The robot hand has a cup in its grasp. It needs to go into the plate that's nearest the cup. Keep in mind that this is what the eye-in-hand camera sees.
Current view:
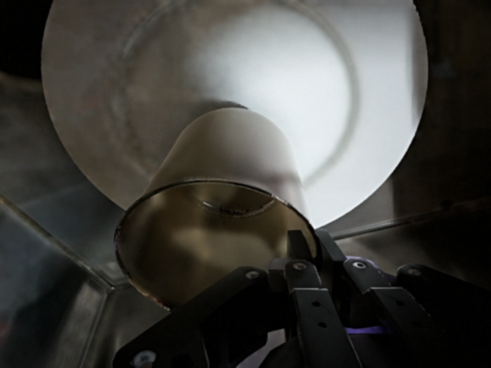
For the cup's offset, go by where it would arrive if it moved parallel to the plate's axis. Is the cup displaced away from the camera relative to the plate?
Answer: Yes

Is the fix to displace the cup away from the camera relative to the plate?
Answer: No

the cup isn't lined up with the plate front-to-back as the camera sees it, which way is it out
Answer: back, away from the camera

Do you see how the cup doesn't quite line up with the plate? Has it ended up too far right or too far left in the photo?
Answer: It's ended up too far right.

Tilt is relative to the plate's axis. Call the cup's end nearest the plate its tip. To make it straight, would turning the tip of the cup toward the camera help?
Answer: Yes

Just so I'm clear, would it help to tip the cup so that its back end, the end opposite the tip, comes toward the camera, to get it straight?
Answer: No
